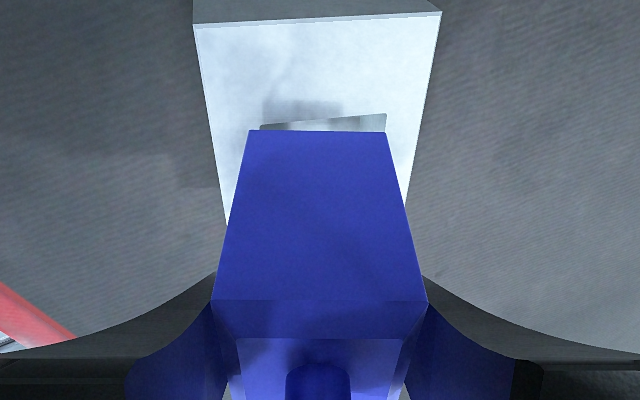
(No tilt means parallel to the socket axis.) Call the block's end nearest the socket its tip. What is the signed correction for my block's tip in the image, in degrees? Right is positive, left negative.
-11.2°

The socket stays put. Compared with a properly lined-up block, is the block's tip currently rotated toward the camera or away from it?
The tip is rotated 3.4° away from the camera.

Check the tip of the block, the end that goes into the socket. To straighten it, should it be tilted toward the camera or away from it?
Toward the camera

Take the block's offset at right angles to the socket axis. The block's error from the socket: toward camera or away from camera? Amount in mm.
Toward camera, 7 mm.

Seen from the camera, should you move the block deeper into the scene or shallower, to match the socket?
Deeper

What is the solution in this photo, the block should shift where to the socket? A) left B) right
B

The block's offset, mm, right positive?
-4 mm

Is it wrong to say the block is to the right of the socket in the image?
Yes
